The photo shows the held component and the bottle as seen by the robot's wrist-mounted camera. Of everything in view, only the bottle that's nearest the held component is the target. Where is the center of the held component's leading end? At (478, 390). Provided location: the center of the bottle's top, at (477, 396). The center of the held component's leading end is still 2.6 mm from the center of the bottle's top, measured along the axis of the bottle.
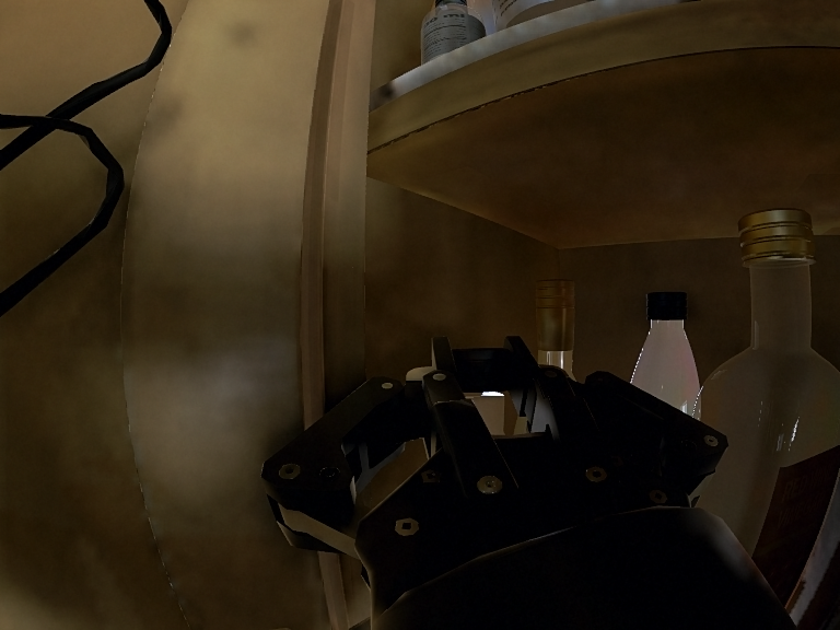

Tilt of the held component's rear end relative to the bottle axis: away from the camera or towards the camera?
away
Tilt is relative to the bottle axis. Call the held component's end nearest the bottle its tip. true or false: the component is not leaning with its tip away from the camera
true
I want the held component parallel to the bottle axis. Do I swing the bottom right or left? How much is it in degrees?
left, 1.1 deg
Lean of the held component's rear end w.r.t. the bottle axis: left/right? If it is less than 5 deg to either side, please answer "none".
none
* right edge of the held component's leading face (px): (510, 389)
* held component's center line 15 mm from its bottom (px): (477, 358)
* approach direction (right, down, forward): [0.01, 1.00, 0.00]
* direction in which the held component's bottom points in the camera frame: [0.00, 0.99, -0.14]
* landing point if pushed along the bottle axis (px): (478, 396)
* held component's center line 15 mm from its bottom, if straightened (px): (478, 358)
